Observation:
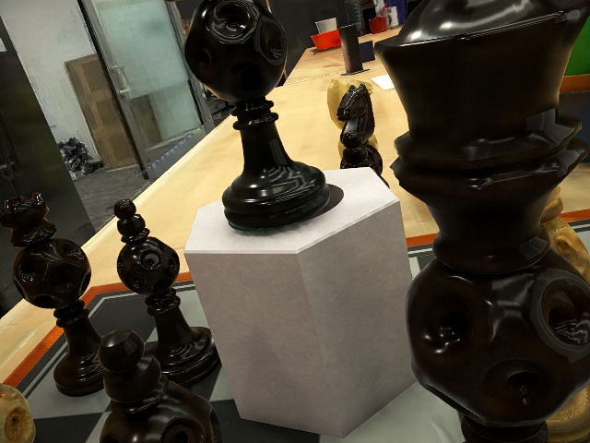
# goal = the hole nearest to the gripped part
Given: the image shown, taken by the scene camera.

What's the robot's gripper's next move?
Move the gripped part 3 mm right and 6 mm to the far side. Then slide it straight in.
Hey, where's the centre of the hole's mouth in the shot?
[286, 204]
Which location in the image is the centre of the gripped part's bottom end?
[278, 208]
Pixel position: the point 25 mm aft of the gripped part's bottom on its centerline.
[256, 125]
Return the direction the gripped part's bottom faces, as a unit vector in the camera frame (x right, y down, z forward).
[0.23, 0.90, 0.36]
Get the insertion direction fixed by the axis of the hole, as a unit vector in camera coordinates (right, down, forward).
[0.22, 0.90, 0.36]
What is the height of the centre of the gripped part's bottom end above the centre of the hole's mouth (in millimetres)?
2 mm
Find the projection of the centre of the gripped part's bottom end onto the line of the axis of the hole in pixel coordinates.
[285, 199]
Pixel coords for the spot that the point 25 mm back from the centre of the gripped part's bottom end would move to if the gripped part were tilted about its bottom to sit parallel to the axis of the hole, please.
[257, 125]
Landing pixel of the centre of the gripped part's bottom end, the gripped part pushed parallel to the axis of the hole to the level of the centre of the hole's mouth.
[280, 213]
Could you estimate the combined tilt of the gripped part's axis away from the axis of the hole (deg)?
0°
